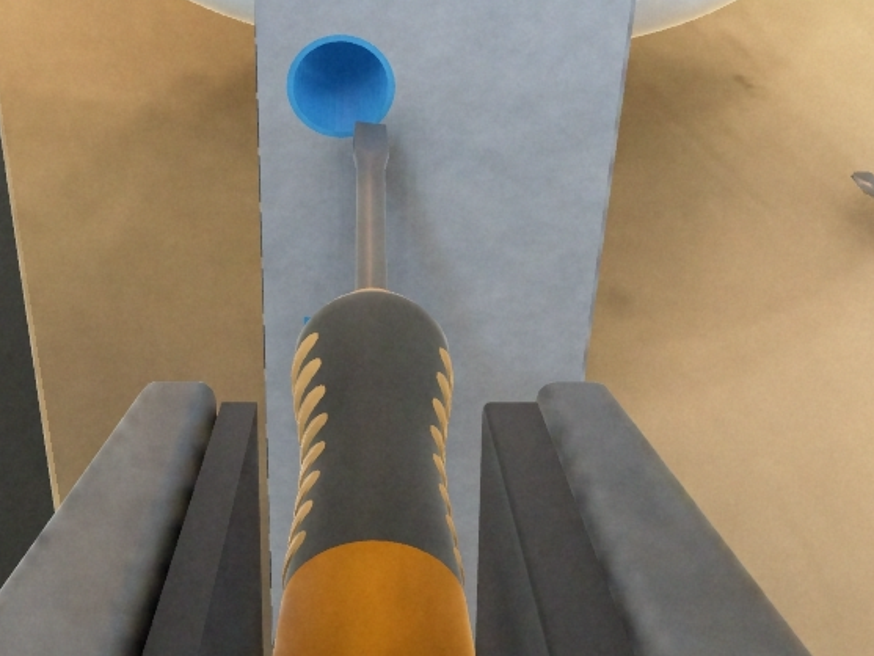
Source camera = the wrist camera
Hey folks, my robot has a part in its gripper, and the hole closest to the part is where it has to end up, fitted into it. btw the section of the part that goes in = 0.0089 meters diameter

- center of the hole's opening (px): (340, 87)
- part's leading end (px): (370, 126)
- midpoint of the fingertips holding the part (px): (374, 627)
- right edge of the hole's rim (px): (388, 88)
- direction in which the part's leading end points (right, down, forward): [0.00, -0.67, 0.74]
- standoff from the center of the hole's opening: 3.3 mm
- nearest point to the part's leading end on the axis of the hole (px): (340, 102)
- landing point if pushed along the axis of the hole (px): (370, 111)
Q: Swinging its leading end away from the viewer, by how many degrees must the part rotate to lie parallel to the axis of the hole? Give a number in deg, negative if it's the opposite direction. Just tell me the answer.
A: -1
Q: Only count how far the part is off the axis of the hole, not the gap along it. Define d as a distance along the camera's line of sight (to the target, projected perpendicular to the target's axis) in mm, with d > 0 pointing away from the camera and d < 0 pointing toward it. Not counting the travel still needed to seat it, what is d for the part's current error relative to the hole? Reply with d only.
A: 2.5
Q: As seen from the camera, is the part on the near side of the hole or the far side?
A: far
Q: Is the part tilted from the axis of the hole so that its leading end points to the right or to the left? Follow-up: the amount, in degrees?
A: left, 1 deg
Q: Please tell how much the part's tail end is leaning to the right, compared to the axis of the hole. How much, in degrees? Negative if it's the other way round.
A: 1
